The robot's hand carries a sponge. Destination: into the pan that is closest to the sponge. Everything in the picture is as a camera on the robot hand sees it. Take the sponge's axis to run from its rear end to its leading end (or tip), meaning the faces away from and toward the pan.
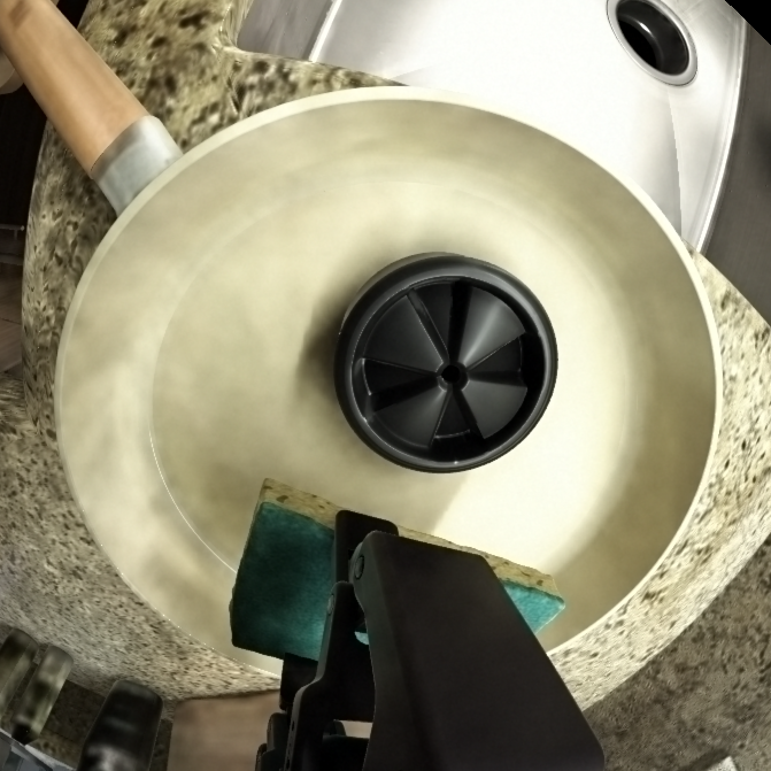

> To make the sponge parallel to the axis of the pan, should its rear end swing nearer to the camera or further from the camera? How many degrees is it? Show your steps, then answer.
If it were straight, the sponge would be seen about 51° from end-on
It's seen about 44° from end-on
Its rear end leans 51 - 44 = 7° nearer to the camera, so its leading end points further from the camera
Answer: Further, 7°
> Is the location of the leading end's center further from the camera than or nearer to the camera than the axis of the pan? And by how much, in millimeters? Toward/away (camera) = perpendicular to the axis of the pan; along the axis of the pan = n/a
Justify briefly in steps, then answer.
Leading end at (384, 595), pan at (402, 527)
Gap along the axis ≈ 10.1 mm
Pushed straight in, it lands at (383, 576)
Its miss has a component of 47.7 px further from the camera
Scale that way ≈ 1.77 px/mm
Offset = 47.7 / 1.77 = 26.9 mm
Answer: Further, 26.9 mm
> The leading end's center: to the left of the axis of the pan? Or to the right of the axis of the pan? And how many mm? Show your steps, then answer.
Leading end at (384, 595), pan at (402, 527)
Gap along the axis ≈ 10.1 mm
Pushed straight in, it lands at (383, 576)
Its miss has a component of 21.0 px to the left
Scale that way ≈ 2.55 px/mm
Offset = 21.0 / 2.55 = 8.2 mm
Answer: Left, 8.2 mm
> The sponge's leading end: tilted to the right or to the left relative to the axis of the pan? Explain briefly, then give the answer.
Leading end at (384, 595)
10 mm back along its center line: (383, 613)
If it were straight, that would be at (384, 615)
The difference has a component of 1.4 px to the left
At about 2.64 px/mm, that's 1.4 / 2.64 = 0.5 mm
Its rear end leans asin(0.5 / 10) = 3° that way, so its leading end points to the right
Answer: Right
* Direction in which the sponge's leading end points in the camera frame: [0.13, -0.38, 0.92]
